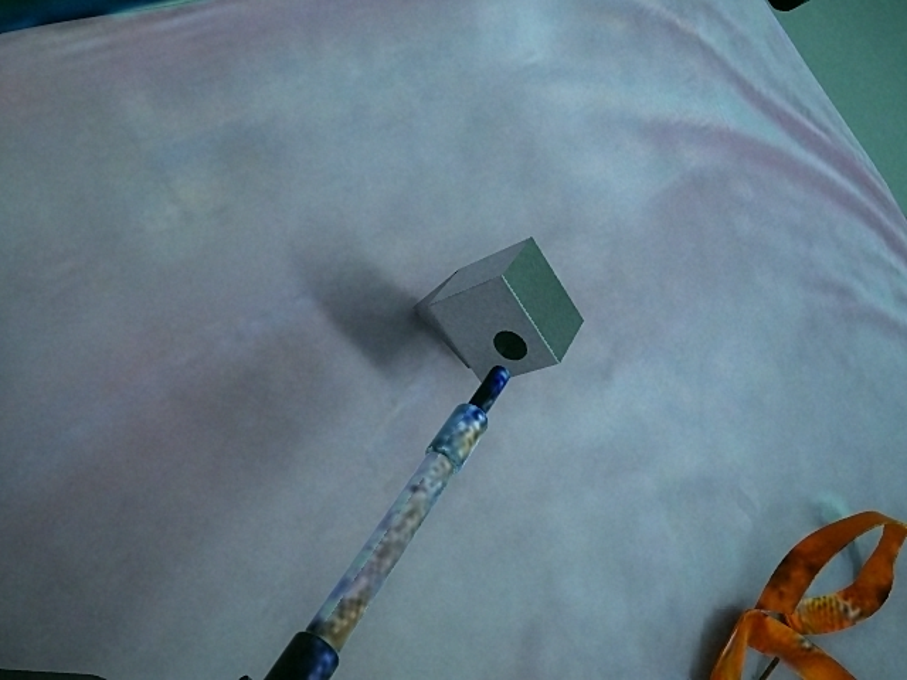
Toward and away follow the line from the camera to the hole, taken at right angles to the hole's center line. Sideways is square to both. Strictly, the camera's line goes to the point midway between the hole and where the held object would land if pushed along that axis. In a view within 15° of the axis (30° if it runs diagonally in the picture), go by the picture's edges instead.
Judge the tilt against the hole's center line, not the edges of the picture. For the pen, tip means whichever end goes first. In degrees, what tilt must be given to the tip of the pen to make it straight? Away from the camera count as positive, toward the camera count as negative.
+2°

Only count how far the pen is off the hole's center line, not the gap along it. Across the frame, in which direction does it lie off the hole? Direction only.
right

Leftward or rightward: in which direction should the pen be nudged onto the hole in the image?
Leftward

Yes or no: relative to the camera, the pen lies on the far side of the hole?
No

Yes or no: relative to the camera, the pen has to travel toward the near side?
No

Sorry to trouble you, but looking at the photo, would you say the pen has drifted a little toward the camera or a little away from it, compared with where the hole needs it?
toward
